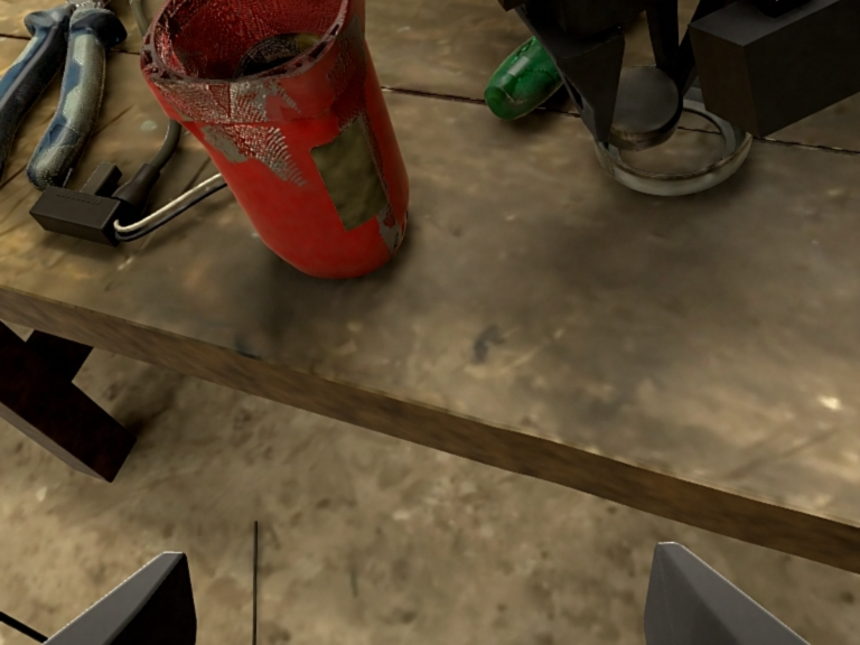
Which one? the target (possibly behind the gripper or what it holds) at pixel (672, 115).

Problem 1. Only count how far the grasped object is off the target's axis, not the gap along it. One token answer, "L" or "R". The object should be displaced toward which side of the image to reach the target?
R
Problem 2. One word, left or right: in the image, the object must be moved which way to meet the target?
right
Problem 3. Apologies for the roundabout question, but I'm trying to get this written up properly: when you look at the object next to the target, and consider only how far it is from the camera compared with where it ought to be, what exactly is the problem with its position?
It's too close to the camera
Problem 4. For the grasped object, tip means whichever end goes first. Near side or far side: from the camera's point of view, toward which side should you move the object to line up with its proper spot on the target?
Far side
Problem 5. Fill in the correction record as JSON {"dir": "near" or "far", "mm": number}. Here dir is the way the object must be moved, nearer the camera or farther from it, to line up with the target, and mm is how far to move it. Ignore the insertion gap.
{"dir": "far", "mm": 12}
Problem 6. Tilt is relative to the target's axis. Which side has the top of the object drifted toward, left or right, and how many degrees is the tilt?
Right, 4°
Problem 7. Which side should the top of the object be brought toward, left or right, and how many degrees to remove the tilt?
Left, 4°
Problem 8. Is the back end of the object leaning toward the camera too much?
Yes
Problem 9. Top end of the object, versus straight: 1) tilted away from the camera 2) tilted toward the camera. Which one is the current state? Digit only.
2
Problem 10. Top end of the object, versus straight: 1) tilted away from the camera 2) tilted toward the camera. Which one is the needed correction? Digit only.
1
